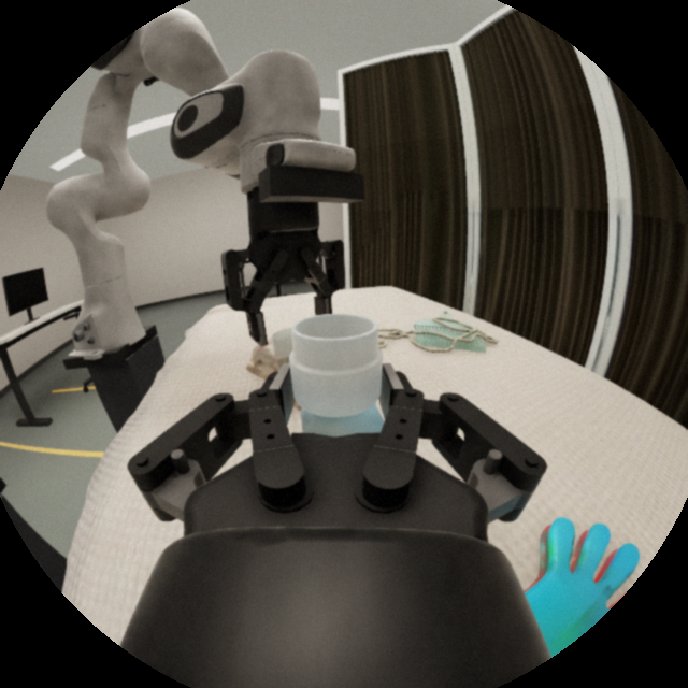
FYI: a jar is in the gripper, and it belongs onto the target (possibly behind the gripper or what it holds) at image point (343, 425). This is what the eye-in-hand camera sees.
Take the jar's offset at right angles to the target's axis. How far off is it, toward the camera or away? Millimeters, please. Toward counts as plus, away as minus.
-3.2 mm
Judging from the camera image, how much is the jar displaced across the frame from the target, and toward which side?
2.6 mm toward the left
